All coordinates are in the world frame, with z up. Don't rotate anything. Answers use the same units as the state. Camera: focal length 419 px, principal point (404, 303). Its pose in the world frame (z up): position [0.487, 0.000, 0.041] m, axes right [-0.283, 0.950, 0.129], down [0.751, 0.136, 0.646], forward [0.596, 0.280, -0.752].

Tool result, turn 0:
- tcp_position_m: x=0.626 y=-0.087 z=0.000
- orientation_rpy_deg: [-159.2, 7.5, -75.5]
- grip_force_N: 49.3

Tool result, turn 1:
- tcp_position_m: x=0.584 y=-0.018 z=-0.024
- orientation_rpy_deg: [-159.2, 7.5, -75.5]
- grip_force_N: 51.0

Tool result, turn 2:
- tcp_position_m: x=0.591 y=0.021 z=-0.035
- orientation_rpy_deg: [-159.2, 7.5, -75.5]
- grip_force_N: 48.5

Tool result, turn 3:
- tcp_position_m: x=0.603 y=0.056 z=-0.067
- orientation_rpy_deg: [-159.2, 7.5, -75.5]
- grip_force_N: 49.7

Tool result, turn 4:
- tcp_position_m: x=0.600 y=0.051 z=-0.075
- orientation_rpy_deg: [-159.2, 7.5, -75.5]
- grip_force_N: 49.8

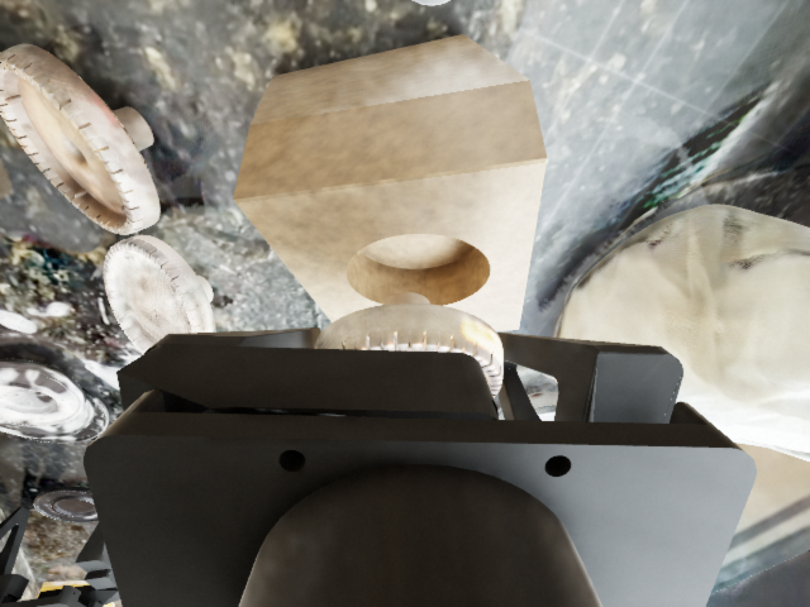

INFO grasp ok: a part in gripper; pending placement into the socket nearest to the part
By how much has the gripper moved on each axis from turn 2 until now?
x=0.009 y=0.030 z=-0.040
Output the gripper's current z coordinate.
-0.075
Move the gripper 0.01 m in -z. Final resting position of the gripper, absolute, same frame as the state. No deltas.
x=0.600 y=0.051 z=-0.085
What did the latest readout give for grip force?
49.8 N
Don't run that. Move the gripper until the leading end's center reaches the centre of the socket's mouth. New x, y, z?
x=0.593 y=0.055 z=-0.087
